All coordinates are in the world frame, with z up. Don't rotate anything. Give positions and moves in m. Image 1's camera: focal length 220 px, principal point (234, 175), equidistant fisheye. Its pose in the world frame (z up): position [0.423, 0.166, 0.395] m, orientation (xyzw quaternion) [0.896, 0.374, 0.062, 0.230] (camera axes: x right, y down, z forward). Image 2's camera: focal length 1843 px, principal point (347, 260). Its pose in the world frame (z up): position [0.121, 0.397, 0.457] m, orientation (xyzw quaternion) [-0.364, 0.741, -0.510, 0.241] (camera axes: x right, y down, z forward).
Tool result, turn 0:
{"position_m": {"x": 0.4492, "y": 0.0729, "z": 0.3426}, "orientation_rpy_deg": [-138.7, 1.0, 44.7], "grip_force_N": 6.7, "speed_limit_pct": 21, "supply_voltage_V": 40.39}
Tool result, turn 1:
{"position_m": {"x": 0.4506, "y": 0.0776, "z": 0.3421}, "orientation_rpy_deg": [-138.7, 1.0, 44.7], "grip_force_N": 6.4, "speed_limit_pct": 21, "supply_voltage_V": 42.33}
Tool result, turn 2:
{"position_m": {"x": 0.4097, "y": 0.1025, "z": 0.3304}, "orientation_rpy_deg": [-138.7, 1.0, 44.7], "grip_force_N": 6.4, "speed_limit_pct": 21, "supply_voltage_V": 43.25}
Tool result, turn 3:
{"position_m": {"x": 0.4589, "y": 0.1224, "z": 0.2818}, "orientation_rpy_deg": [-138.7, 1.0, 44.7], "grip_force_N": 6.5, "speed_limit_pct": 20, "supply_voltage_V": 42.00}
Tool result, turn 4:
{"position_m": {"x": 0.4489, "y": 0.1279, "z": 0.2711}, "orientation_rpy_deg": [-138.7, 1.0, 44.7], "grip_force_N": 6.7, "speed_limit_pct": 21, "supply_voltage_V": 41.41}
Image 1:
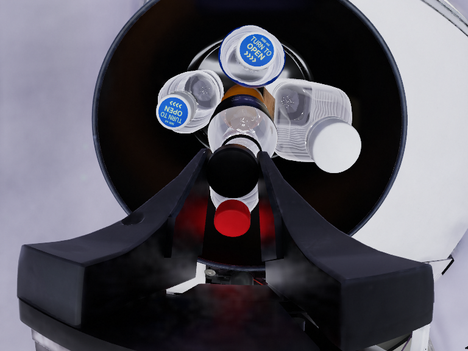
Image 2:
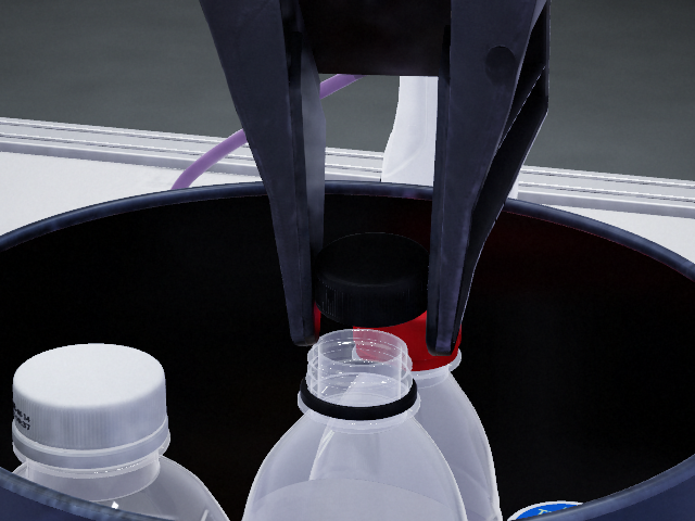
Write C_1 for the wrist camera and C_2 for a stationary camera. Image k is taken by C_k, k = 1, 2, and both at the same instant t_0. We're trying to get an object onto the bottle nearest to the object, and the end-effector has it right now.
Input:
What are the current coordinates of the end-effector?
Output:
{"x": 0.4489, "y": 0.1279, "z": 0.2711}
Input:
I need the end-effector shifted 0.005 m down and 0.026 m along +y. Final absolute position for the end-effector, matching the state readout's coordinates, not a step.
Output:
{"x": 0.4489, "y": 0.1539, "z": 0.2661}
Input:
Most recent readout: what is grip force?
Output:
6.7 N
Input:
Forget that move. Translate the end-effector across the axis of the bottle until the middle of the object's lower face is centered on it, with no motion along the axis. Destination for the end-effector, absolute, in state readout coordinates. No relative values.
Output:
{"x": 0.4534, "y": 0.1285, "z": 0.2711}
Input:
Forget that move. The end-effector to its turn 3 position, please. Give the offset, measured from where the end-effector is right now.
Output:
{"x": 0.0100, "y": -0.0055, "z": 0.0107}
